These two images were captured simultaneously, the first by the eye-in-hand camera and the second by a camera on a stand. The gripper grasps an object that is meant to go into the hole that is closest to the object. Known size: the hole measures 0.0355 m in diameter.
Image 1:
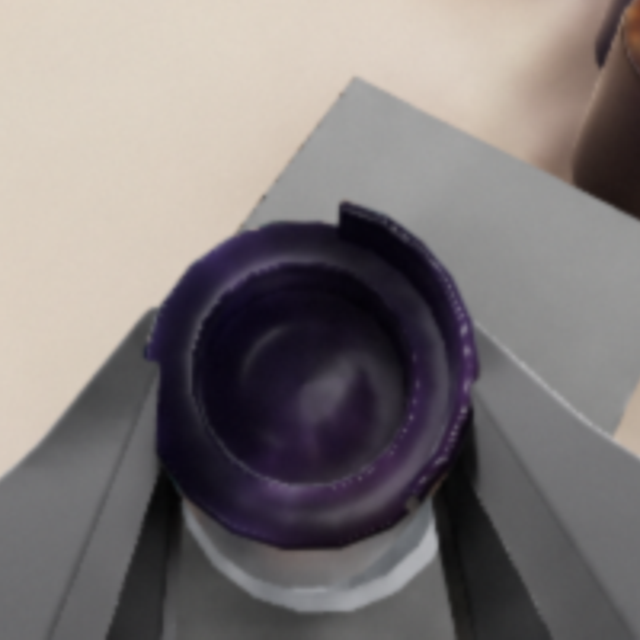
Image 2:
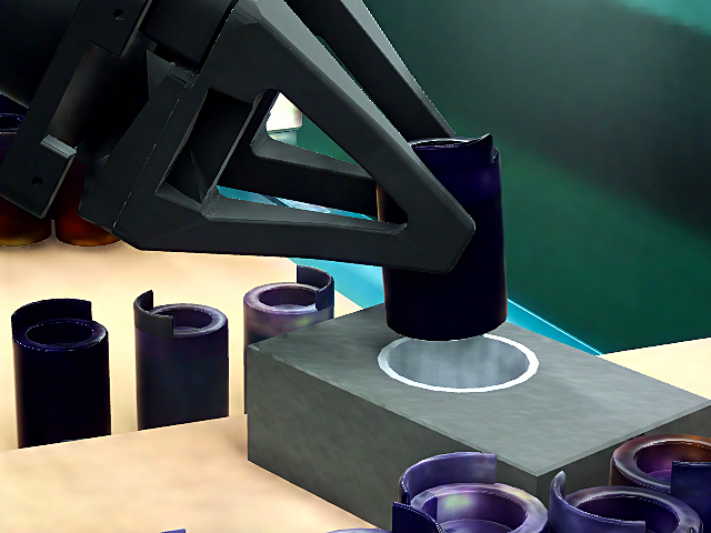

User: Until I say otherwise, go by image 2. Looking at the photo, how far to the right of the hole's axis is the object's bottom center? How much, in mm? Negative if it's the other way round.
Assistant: -3.1
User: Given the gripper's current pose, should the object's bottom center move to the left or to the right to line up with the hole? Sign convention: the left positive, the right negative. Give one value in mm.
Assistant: -3.1
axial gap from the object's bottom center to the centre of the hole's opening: 9.9 mm
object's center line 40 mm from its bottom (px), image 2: (437, 166)
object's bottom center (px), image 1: (300, 456)
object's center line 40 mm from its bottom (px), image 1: (303, 378)
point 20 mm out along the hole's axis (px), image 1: (315, 404)
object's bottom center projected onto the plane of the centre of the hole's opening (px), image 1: (301, 476)
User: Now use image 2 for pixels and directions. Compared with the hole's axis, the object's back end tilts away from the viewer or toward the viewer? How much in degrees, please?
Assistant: toward, 0.8°
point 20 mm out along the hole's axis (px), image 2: (460, 285)
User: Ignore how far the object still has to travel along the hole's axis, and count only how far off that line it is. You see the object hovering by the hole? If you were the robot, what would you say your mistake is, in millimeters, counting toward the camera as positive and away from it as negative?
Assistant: -2.8 mm
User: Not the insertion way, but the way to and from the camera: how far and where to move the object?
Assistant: 2.8 mm closer to the camera
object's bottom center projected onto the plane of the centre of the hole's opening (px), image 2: (445, 355)
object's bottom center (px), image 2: (446, 318)
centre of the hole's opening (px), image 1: (316, 449)
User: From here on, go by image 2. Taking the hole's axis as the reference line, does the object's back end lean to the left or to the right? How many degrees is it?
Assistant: left, 4.8°
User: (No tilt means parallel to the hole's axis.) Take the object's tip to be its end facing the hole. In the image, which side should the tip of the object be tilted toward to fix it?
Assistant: Left
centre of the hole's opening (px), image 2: (458, 360)
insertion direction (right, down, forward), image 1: [0.06, 0.59, 0.81]
